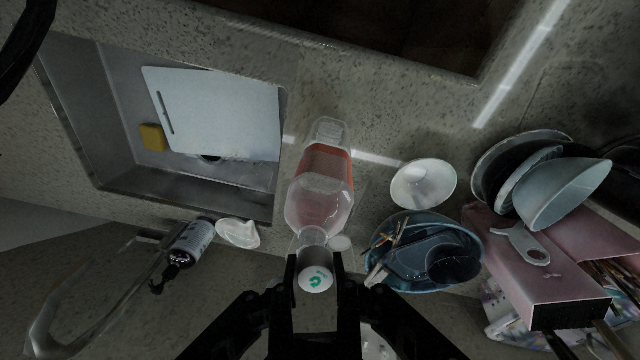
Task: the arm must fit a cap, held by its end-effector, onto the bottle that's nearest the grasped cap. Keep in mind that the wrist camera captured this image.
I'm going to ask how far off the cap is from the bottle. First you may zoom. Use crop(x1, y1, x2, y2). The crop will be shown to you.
crop(260, 230, 360, 330)
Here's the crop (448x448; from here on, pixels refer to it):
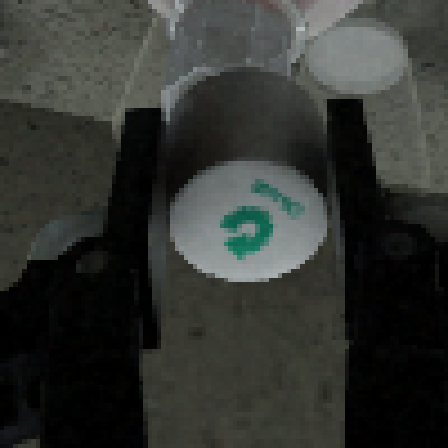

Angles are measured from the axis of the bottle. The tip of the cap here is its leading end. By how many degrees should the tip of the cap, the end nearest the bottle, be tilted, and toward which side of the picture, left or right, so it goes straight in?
6° to the right

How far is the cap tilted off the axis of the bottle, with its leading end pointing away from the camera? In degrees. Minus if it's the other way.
14

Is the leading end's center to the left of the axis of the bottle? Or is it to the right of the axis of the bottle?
Right

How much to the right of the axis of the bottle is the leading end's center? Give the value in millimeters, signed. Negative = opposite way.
5

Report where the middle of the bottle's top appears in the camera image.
(223, 110)

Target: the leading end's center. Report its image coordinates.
(245, 133)

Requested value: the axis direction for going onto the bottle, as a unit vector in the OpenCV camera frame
[0.09, -0.55, 0.83]

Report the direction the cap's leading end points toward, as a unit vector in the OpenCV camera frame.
[-0.03, -0.34, 0.94]

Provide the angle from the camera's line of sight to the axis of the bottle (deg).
54

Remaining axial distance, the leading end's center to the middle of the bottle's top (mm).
6 mm

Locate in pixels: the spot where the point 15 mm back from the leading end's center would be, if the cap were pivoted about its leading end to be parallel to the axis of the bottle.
(236, 201)

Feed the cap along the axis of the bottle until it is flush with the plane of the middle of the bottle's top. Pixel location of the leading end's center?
(248, 110)
